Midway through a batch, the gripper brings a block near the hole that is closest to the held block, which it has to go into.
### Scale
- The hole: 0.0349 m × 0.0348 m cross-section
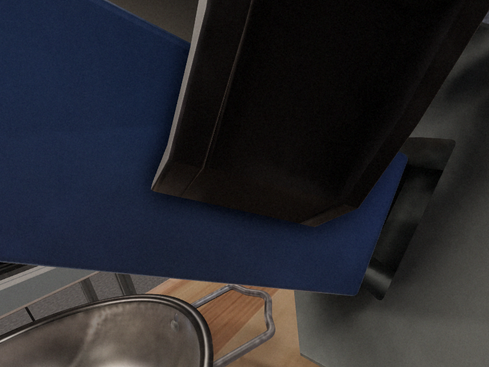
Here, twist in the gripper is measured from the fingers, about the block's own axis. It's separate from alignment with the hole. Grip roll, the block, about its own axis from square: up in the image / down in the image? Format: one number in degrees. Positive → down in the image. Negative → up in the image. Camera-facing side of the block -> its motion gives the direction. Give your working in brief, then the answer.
Across its leading end, its midline runs from [322, 265] to [364, 152]
Square in the fingers, that would run from [322, 264] to [365, 152]
So it's rolled about 1° up in the image
So: -1
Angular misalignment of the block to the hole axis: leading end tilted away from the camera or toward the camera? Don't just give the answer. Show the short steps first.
Leading end at [343, 210]
50 mm back along its center line: [96, 136]
If it were straight, that would be at [107, 125]
The difference has a component of 8.1 px toward the camera
At about 2.21 px/mm, that's 8.1 / 2.21 = 3.7 mm
Its rear end leans asin(3.7 / 50) = 4° that way, so its leading end points away from the camera
So: Away
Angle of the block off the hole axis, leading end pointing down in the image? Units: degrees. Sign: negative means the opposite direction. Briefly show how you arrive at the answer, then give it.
Leading end at [343, 210]
50 mm back along its center line: [96, 136]
If it were straight, that would be at [107, 125]
The difference has a component of 12.9 px down in the image
At about 6.16 px/mm, that's 12.9 / 6.16 = 2.1 mm
Its rear end leans asin(2.1 / 50) = 2° that way, so its leading end points up in the image
So: -2
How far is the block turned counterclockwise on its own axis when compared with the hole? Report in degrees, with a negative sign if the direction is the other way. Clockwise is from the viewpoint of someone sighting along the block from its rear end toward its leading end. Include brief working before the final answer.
Across its leading end, its midline runs from [322, 265] to [364, 152]
Matched to the hole, that would run from [321, 264] to [366, 152]
So it's rolled about 2° counterclockwise
So: 2
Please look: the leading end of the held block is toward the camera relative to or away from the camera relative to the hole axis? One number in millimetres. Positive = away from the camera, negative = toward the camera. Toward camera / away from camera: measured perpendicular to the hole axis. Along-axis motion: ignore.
0.4
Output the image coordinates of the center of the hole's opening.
[366, 202]
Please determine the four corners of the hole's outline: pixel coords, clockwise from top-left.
[357, 136], [461, 138], [380, 303], [314, 238]
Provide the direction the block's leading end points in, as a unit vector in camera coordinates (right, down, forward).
[0.86, 0.23, 0.46]
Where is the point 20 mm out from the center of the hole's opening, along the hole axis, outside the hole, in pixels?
[298, 175]
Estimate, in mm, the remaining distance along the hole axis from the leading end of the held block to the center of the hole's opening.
5.4 mm
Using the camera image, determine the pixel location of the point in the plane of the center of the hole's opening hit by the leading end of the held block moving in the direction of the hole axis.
[360, 216]
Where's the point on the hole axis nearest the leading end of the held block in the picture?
[349, 195]
